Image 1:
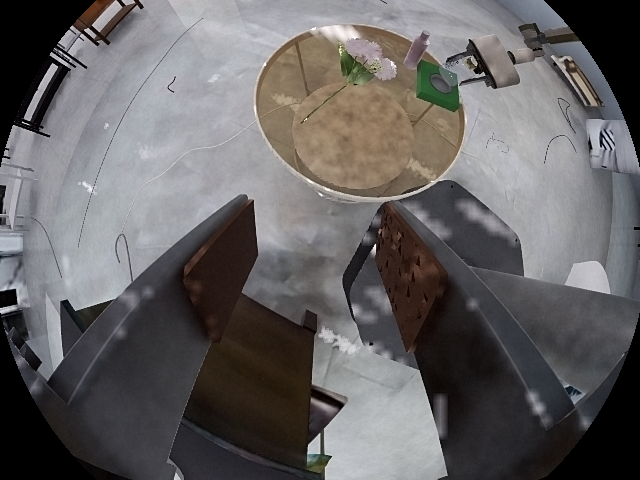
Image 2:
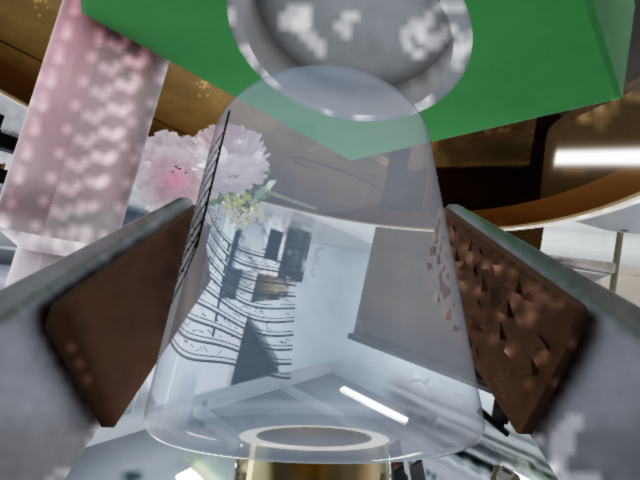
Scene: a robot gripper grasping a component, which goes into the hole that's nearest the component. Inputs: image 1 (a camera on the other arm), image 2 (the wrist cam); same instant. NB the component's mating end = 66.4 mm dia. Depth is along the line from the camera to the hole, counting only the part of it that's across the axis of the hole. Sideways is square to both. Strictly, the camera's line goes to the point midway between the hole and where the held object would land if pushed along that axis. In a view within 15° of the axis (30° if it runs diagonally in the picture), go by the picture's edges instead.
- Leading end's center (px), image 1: [446, 76]
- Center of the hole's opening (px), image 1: [441, 83]
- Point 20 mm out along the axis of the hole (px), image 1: [444, 79]
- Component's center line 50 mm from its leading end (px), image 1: [460, 68]
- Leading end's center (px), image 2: [321, 159]
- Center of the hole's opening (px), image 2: [344, 59]
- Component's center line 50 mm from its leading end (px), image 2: [317, 313]
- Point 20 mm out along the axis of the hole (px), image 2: [331, 114]
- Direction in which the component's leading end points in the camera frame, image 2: [0.02, -0.90, 0.44]
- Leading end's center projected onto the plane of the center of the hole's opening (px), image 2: [344, 60]
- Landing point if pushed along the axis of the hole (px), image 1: [441, 83]
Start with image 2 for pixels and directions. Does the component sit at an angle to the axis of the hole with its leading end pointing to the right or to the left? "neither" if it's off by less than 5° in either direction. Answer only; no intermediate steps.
Left
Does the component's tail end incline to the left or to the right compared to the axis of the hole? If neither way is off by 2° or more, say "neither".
Right
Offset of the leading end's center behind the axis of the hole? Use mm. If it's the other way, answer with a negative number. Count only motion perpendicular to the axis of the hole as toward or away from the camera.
0.6
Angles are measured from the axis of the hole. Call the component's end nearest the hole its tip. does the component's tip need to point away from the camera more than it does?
no
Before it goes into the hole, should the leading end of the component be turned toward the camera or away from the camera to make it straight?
toward
